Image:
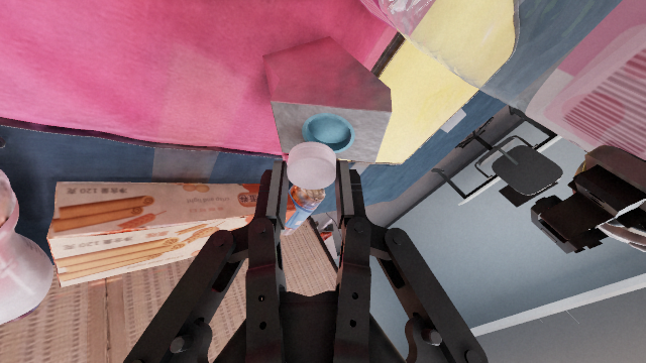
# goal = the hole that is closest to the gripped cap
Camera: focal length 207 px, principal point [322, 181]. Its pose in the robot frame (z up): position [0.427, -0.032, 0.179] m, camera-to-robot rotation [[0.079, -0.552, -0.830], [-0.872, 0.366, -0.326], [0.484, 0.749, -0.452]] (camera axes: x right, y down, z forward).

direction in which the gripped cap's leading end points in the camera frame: [0.01, -0.80, 0.60]
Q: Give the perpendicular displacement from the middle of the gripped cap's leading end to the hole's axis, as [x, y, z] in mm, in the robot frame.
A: [2.1, -6.0, 4.6]
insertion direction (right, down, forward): [0.14, -0.82, 0.56]
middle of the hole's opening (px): [328, 135]
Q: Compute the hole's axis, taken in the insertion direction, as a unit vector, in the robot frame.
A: [0.00, -0.61, -0.79]
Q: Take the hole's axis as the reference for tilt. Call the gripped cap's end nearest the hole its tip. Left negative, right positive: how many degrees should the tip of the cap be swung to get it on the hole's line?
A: 7°
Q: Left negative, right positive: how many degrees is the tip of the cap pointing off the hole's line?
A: -7°
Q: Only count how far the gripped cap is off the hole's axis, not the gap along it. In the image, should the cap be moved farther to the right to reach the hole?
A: Yes
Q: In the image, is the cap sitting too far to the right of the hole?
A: No
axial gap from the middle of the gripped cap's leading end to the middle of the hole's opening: 23.3 mm
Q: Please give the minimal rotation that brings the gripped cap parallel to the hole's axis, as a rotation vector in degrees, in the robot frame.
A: [-8, -2, 2]
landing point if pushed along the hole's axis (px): [317, 135]
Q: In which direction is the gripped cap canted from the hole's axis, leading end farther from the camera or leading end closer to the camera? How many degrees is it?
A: farther, 4 degrees
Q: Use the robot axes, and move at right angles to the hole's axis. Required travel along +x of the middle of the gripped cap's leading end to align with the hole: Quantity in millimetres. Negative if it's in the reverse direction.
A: 2.1
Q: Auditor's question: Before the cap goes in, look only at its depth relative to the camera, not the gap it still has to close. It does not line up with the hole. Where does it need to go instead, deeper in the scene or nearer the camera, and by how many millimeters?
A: Nearer the camera, 2.7 mm
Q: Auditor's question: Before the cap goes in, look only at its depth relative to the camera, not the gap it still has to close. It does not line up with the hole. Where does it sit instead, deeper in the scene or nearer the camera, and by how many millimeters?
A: Deeper in the scene, 2.7 mm
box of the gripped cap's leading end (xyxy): [288, 141, 336, 174]
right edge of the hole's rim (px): [350, 140]
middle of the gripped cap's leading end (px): [312, 159]
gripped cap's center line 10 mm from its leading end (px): [311, 170]
